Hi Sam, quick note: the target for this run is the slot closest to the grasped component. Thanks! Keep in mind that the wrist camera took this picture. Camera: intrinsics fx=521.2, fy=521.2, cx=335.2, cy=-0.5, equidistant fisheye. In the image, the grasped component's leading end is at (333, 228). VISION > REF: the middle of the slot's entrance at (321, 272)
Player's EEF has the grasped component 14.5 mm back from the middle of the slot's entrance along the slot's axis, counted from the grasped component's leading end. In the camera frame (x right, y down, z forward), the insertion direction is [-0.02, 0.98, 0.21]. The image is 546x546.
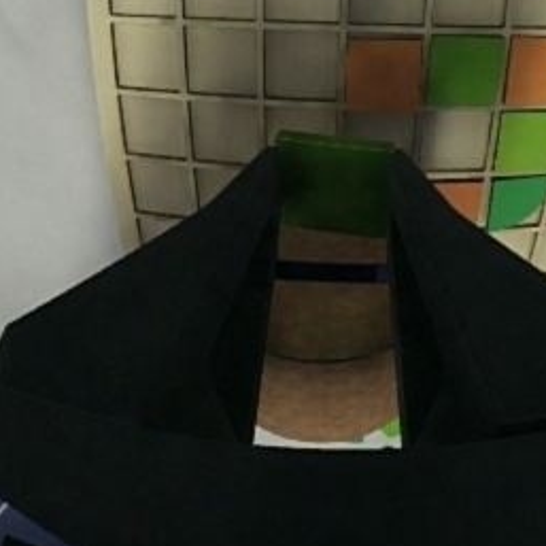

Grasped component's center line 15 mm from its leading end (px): (335, 181)
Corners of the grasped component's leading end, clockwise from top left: (283, 215), (387, 229), (386, 239), (279, 225)
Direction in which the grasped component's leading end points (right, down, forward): [-0.03, 0.95, 0.32]
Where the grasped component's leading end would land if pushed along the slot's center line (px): (332, 271)

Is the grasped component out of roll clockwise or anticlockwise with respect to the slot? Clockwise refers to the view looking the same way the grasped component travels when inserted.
Clockwise

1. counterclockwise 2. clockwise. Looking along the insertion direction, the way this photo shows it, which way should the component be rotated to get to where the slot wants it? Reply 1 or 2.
1

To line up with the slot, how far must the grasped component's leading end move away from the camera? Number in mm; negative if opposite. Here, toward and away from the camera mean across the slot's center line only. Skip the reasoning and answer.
-0.3

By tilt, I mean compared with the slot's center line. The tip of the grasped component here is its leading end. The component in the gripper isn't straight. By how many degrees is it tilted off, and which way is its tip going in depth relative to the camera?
6°, tip away from the camera
